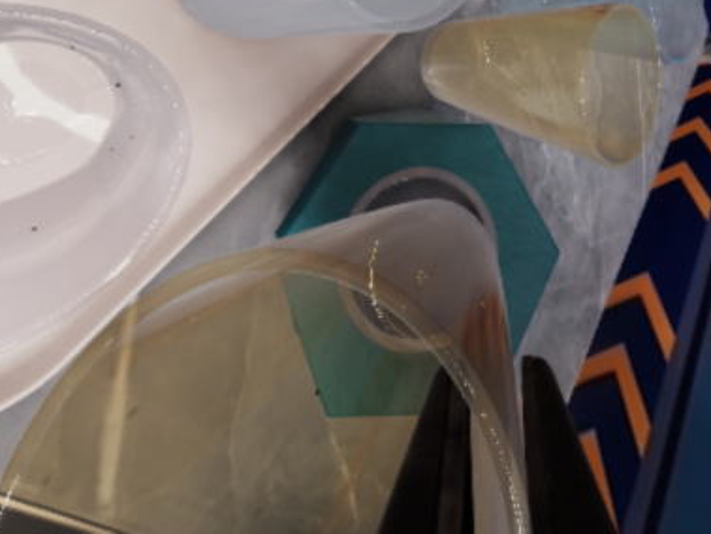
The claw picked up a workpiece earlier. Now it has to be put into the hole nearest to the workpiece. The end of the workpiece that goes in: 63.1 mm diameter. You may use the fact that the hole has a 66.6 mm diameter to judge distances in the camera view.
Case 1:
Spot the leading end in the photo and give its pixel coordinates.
x=432, y=270
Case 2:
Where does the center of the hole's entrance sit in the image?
x=418, y=253
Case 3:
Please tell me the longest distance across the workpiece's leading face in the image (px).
151 px
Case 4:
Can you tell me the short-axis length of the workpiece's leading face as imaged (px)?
129 px
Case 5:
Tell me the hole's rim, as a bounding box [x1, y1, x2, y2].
[347, 176, 488, 339]
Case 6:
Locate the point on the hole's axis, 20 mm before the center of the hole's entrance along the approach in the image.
x=415, y=261
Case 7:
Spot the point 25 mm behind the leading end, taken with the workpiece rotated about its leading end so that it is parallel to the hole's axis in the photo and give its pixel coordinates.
x=430, y=283
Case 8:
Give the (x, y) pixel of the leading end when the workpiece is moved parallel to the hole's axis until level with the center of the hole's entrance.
x=433, y=266
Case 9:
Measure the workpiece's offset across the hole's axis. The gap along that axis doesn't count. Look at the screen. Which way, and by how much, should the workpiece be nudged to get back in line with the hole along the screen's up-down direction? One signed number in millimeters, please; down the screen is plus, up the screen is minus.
-5.4 mm
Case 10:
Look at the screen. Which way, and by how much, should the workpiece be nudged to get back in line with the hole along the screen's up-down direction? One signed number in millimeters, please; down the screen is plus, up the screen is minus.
-5.4 mm
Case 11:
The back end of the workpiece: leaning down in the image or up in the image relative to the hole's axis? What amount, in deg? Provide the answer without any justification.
Down, 6 deg
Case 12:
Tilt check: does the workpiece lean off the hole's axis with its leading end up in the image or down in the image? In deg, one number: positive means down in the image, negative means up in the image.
-6
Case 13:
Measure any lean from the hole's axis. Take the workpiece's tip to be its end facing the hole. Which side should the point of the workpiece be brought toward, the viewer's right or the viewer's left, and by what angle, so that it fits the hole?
The viewer's left, 9°
